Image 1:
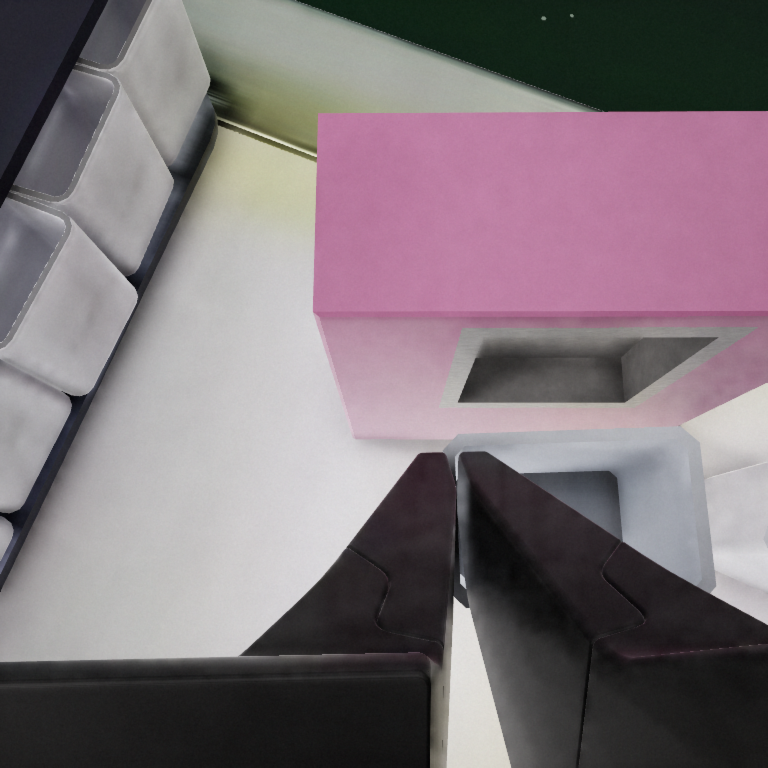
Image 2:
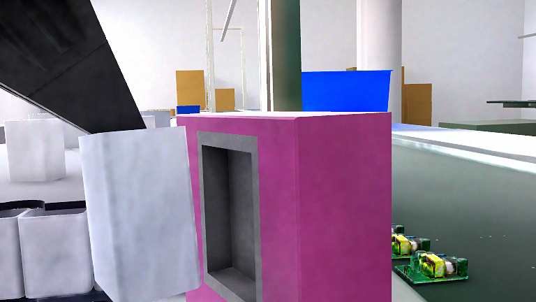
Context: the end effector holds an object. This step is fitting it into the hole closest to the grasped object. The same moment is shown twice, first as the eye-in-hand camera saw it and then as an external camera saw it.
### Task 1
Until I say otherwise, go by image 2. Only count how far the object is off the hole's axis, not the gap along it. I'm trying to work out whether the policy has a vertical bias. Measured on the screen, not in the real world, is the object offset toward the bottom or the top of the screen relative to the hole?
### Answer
Top

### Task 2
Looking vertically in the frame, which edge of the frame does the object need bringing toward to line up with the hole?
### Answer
The bottom edge

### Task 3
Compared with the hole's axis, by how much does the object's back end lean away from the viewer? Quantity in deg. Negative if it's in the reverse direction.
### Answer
-1

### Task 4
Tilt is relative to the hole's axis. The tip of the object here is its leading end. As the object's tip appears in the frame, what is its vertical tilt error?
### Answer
Tip tilted up

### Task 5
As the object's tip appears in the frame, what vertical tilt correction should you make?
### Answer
Tip tilted down

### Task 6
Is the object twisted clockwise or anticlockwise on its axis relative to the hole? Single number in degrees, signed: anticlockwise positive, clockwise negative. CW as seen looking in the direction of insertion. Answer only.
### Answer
+5

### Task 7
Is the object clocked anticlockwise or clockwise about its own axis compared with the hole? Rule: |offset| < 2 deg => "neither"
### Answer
anticlockwise

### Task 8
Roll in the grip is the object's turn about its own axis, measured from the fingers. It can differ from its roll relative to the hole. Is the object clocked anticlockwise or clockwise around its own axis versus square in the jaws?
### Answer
anticlockwise

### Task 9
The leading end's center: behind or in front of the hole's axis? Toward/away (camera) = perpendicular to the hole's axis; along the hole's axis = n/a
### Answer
behind
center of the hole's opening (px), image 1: x=565, y=375
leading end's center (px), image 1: x=547, y=450
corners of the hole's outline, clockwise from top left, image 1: x=483, y=337, x=718, y=337, x=624, y=402, x=457, y=402
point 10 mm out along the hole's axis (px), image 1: x=568, y=427
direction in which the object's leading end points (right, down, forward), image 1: [-0.02, -0.98, 0.22]
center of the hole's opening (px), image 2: x=226, y=220
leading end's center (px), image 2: x=174, y=201
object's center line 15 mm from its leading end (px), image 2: x=128, y=209
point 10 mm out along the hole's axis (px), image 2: x=198, y=225
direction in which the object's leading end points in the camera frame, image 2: [0.84, -0.11, 0.53]
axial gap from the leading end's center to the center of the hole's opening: 15.6 mm
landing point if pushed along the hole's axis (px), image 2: x=218, y=194
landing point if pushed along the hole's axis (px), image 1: x=542, y=364

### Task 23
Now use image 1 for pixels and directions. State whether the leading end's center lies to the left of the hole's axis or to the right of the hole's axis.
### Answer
left

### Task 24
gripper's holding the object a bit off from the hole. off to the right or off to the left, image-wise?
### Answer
to the left

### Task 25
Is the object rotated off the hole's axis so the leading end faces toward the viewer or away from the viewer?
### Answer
toward

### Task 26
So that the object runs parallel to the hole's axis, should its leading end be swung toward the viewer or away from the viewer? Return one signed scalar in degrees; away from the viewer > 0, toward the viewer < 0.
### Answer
+2
